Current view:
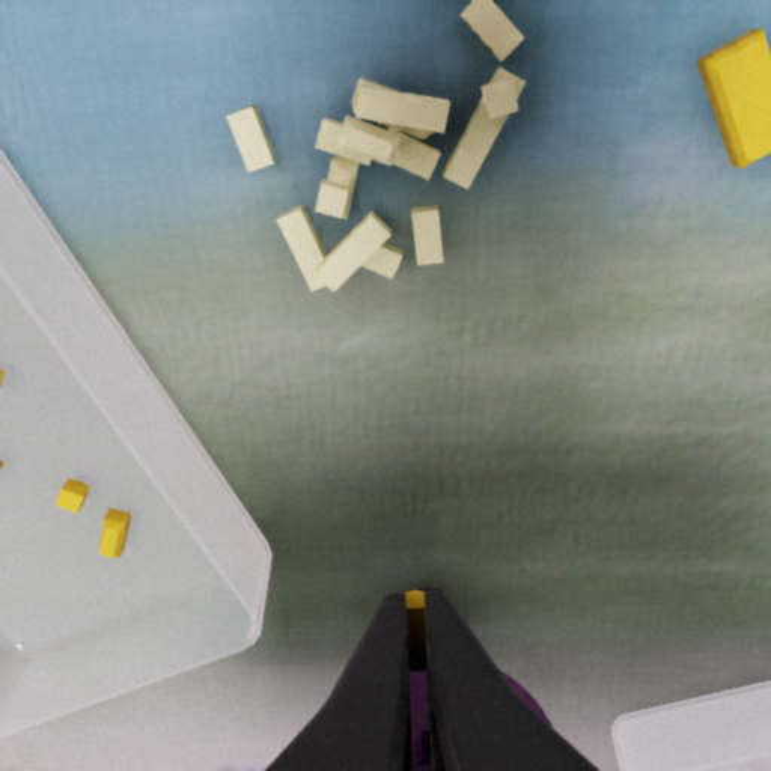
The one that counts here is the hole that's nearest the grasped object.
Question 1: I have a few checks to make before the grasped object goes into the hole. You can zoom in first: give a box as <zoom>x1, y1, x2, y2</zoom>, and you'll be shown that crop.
<zoom>290, 521, 540, 771</zoom>
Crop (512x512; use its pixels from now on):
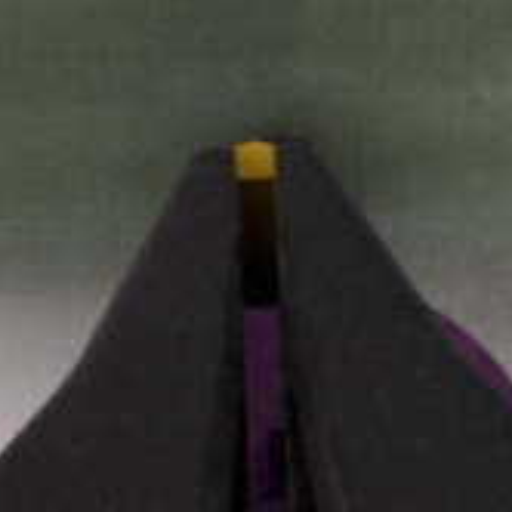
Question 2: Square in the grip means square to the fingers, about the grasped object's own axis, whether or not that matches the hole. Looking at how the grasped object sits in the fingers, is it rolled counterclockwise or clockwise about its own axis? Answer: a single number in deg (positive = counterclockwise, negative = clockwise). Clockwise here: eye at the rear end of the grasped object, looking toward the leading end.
0
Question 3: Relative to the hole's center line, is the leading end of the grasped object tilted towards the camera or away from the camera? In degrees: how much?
1° towards
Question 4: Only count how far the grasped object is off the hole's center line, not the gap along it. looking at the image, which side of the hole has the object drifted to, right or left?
left
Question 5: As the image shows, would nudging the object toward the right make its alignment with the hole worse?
No
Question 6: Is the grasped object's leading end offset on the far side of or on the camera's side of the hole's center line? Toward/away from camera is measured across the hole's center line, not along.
Far side
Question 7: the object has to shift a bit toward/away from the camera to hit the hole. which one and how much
toward, 5.1 mm
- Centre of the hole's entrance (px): (291, 464)
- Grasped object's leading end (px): (259, 283)
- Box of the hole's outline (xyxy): [255, 428, 330, 501]
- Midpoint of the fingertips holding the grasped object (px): (256, 211)
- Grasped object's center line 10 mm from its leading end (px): (255, 178)
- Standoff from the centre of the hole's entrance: 13.1 mm
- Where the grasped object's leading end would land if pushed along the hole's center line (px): (264, 406)
